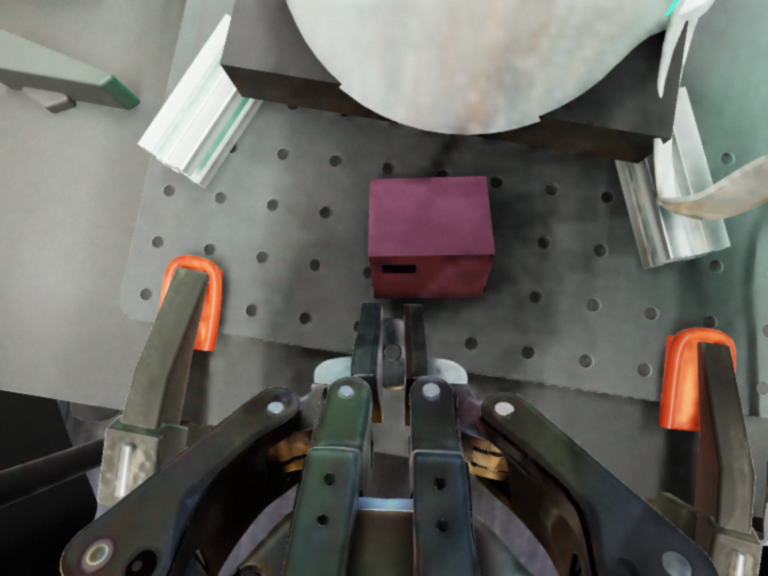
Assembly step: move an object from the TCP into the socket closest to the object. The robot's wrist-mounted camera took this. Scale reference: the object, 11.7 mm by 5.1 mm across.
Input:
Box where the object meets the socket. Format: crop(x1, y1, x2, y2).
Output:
crop(270, 190, 490, 410)
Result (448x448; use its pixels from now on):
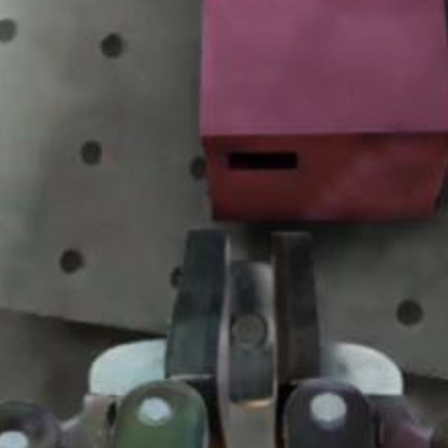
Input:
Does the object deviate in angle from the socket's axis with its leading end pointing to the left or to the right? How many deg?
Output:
0.3° left
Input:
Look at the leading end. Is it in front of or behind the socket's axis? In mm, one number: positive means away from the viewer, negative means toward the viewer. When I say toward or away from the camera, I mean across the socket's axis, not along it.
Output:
3.1
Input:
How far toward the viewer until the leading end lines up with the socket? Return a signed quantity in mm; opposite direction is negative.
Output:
3.1
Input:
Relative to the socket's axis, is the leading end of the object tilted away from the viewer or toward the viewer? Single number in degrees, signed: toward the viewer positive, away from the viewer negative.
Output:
8.2
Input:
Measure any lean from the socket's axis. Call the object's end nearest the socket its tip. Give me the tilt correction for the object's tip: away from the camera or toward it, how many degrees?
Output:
Away from the camera, 8.2°
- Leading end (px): [248, 263]
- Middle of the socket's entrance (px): [262, 161]
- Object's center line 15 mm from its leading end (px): [249, 344]
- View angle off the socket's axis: 60.5°
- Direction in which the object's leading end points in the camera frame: [0.00, -0.94, 0.33]
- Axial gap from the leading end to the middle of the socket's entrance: 19.7 mm
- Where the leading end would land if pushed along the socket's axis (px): [248, 169]
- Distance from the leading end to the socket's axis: 4.1 mm
